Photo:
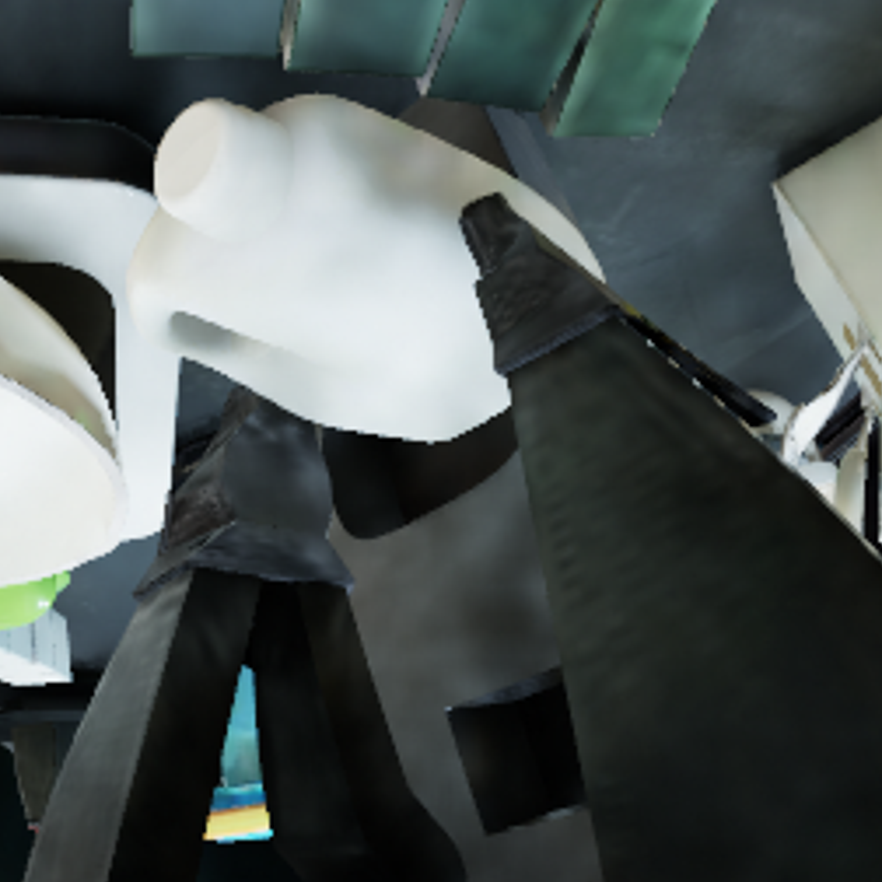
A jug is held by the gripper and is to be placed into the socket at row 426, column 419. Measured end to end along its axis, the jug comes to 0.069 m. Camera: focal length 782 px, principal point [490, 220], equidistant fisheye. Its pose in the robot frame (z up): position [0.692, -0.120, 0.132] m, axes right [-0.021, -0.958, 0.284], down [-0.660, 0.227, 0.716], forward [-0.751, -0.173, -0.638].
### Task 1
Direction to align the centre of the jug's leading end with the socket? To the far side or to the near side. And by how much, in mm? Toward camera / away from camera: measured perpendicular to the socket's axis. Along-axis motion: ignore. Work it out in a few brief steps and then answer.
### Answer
Leading end at [489, 327], socket at [419, 426]
Gap along the axis ≈ 3.4 mm
Pushed straight in, it lands at [501, 334]
Its miss has a component of 35.5 px to the near side
Scale that way ≈ 4.57 px/mm
Offset = 35.5 / 4.57 = 7.8 mm
So: 7.8 mm to the far side

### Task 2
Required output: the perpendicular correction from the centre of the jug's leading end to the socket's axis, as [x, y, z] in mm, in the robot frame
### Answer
[-11.3, 16.8, 7.0]

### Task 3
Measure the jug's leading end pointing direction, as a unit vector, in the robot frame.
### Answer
[-0.83, -0.54, -0.18]

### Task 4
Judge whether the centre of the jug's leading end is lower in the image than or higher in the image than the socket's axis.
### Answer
higher

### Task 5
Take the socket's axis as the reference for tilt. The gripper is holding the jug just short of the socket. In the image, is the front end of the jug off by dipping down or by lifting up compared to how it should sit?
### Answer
up

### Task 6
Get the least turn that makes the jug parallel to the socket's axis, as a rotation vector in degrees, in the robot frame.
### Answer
[-6, 9, 1]

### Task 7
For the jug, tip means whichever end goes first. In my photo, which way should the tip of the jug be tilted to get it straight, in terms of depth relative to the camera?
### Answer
Toward the camera

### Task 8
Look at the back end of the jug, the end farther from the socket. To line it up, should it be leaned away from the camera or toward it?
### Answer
Away

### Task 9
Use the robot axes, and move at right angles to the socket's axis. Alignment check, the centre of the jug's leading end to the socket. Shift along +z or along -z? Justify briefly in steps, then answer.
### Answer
Move toward the bottom of the picture ≈ 20.0 mm, along [-0.43, 0.63, 0.65]
Move to the far side ≈ 7.8 mm, along [-0.36, 0.54, -0.76]
z: 20.0 × 0.65 + 7.8 × -0.76 = 7.1 mm
So: +z

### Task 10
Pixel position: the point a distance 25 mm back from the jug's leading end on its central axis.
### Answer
[401, 294]

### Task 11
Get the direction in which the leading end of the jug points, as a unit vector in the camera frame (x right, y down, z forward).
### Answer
[0.48, 0.29, 0.83]

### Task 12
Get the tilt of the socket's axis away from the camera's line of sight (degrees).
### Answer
41

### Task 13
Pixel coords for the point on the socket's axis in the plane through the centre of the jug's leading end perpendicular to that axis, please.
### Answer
[406, 422]
